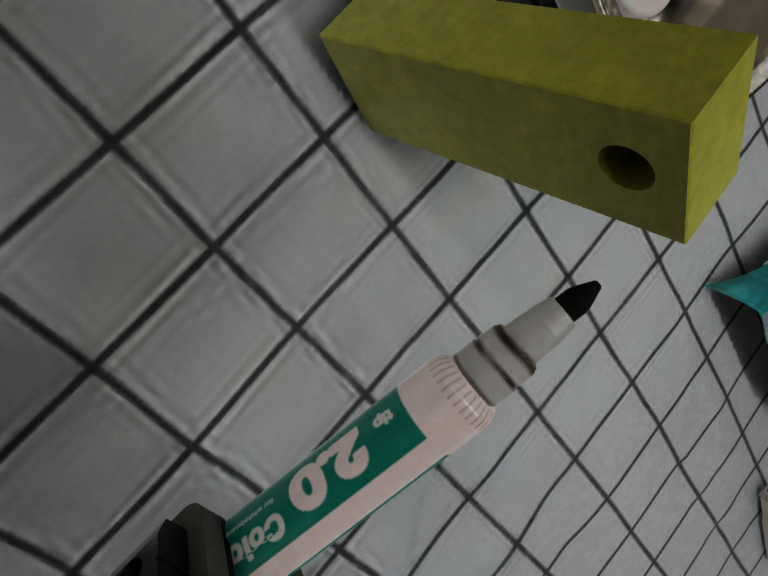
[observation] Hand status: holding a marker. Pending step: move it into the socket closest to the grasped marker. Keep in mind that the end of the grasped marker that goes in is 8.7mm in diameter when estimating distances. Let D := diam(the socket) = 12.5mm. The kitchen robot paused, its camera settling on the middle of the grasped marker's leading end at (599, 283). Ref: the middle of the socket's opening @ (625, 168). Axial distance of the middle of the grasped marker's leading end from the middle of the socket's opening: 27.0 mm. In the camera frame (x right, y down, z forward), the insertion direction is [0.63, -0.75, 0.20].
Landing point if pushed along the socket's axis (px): (678, 176)
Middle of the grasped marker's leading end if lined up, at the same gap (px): (549, 267)
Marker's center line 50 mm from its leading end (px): (386, 447)
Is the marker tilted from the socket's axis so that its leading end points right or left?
Right
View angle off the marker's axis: 82°
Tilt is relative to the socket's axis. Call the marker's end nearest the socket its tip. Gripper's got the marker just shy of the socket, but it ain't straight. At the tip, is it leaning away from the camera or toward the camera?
Toward
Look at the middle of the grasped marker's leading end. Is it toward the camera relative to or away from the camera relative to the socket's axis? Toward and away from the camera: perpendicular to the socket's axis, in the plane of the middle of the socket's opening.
Toward
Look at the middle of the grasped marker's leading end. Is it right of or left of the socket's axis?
Right
